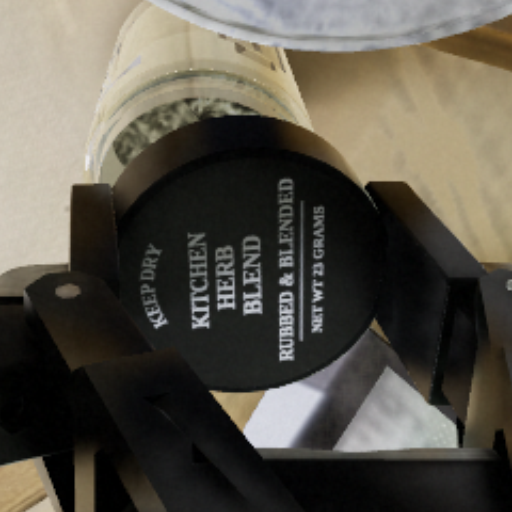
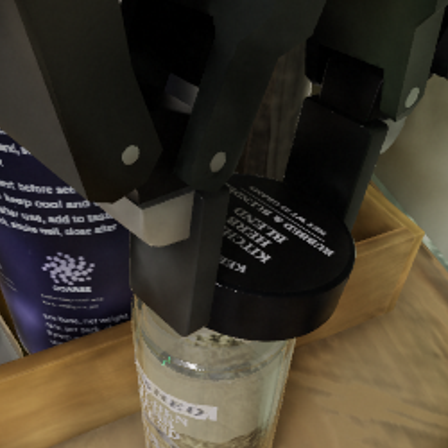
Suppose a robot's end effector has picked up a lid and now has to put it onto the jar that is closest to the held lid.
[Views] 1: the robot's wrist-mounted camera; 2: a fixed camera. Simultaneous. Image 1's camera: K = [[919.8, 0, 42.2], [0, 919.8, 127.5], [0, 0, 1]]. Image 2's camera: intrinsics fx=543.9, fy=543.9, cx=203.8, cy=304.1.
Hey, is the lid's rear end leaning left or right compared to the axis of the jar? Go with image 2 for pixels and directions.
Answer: right
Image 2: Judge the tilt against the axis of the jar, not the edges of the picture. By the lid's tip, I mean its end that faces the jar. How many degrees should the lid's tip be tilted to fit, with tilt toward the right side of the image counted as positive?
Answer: 7°
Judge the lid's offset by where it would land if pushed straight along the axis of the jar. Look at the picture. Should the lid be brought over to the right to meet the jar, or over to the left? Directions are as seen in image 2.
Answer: left
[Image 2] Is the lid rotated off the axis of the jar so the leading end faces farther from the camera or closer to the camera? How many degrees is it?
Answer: closer, 3°
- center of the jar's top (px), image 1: (200, 199)
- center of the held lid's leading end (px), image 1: (232, 237)
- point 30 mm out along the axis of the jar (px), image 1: (203, 276)
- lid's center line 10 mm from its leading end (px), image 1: (242, 266)
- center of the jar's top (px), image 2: (216, 285)
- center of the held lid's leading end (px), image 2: (246, 270)
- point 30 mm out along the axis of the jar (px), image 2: (221, 191)
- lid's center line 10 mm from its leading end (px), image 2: (255, 240)
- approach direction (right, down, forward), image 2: [-0.02, 0.68, 0.73]
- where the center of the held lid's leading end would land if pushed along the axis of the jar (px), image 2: (245, 285)
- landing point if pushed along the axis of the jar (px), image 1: (231, 224)
